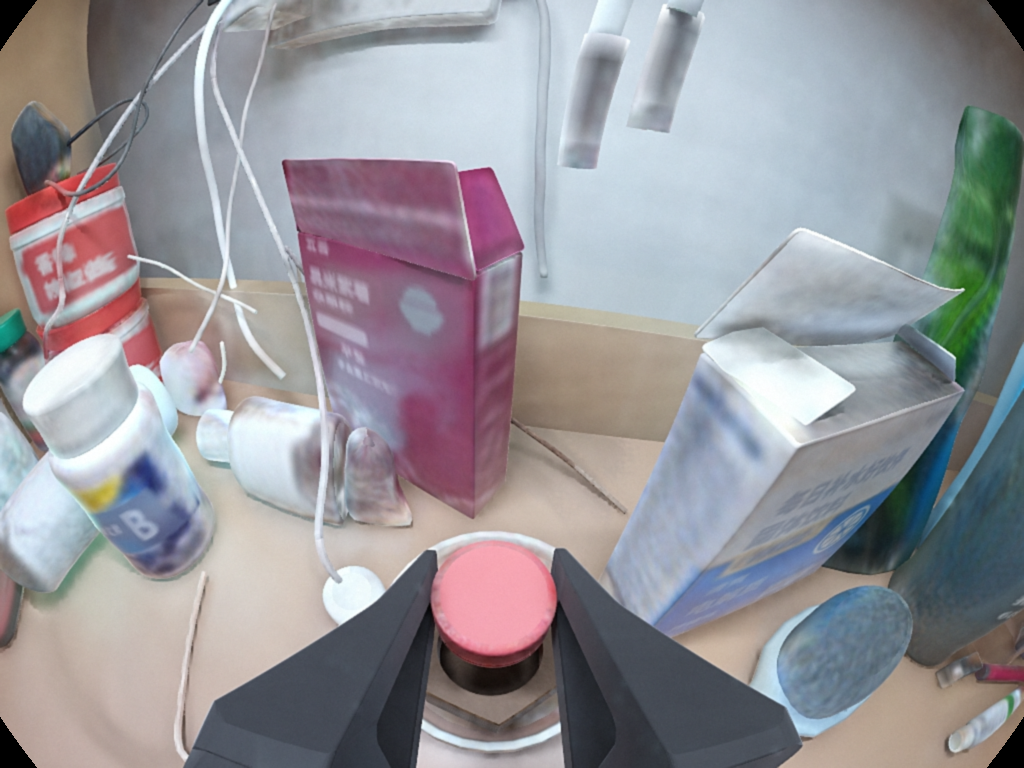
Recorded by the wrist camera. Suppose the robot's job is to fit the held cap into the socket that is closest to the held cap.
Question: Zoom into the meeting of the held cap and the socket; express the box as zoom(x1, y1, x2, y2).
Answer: zoom(390, 578, 580, 768)
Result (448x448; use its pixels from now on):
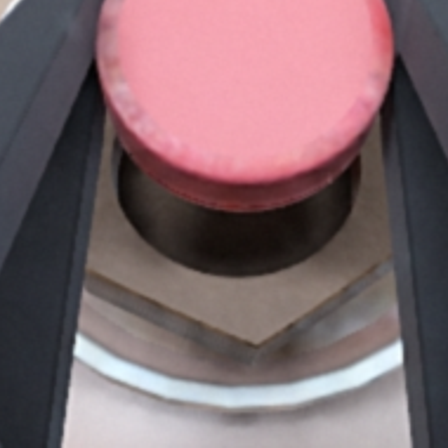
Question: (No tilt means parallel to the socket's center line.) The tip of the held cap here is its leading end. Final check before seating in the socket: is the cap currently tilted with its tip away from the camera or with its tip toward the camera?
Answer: It is tilted with its tip 5.7° away from the camera.
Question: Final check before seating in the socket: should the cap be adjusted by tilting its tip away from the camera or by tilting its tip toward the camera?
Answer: It should be adjusted by tilting its tip 5.7° toward the camera.
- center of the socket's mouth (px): (236, 161)
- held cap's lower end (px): (242, 83)
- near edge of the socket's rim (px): (228, 277)
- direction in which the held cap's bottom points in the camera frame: [-0.06, 0.73, 0.68]
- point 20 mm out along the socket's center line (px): (239, 116)
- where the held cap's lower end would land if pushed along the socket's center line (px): (237, 151)
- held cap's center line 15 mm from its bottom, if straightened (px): (245, 32)
